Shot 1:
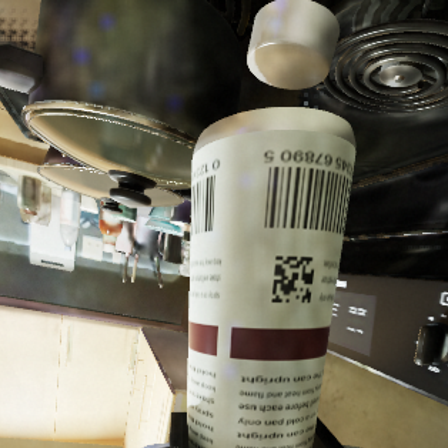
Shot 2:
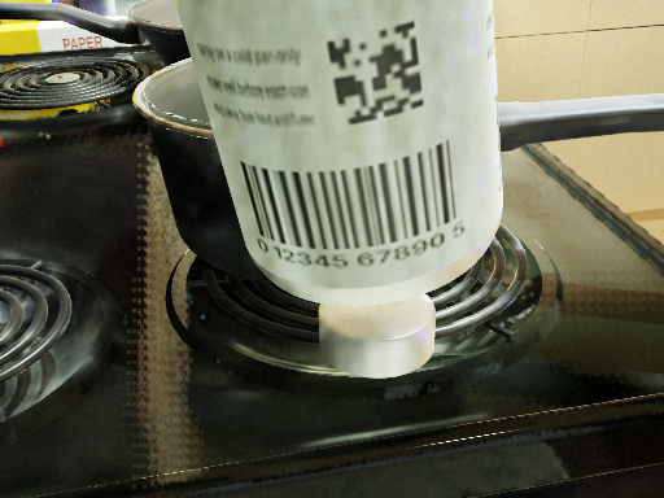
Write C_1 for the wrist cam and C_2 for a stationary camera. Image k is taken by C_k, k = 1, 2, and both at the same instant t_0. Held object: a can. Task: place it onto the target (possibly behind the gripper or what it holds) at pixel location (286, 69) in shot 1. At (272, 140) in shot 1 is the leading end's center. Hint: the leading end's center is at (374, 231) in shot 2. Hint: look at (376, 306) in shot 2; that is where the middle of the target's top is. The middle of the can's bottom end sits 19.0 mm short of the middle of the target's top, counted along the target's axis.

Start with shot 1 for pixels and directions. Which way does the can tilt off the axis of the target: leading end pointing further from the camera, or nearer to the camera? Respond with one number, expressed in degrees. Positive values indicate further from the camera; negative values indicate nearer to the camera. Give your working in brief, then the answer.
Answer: If it were straight, the can would be seen about 73° from end-on
It's seen about 72° from end-on
Its tail end leans 73 - 72 = 1° nearer to the camera, so its leading end points further from the camera
Final answer: 1

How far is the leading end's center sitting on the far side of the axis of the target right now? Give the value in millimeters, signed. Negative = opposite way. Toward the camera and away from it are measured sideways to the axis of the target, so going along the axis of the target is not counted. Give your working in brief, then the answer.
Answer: Shot 1: leading end at (272, 140), target at (286, 69)
Shot 2: leading end at (374, 231), target at (376, 306)
Let g be the gap along the axis, d the offset away from shot 1's camera, and s the offset to the right in shot 1
s ≈ 0.6 mm
In shot 1 it looks 17.3 mm out along the axis: 0.91 g + 0.4 d = 17.3
In shot 2 it looks -0.4 mm across the axis (right is positive): -0.56 d - 0.83 s = -0.4
Solving: g = 19.1 mm, d = -0.2 mm
Final answer: -0.2

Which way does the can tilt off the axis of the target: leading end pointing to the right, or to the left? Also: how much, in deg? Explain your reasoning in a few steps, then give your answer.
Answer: Leading end at (272, 140)
50 mm back along its center line: (259, 297)
If it were straight, that would be at (236, 295)
The difference has a component of 22.6 px to the right
At about 2.64 px/mm, that's 22.6 / 2.64 = 8.6 mm
Its tail end leans asin(8.6 / 50) = 10° that way, so its leading end points to the left
Final answer: Left, 10 degrees
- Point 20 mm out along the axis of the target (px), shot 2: (376, 226)
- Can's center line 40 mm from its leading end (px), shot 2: (343, 48)
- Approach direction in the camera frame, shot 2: [0.03, 0.87, 0.48]
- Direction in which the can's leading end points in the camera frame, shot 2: [0.17, 0.81, 0.56]
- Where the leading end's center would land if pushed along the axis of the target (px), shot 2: (374, 307)
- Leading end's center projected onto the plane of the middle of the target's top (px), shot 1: (288, 69)

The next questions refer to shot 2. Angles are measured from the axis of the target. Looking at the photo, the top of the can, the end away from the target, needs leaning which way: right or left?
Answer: right
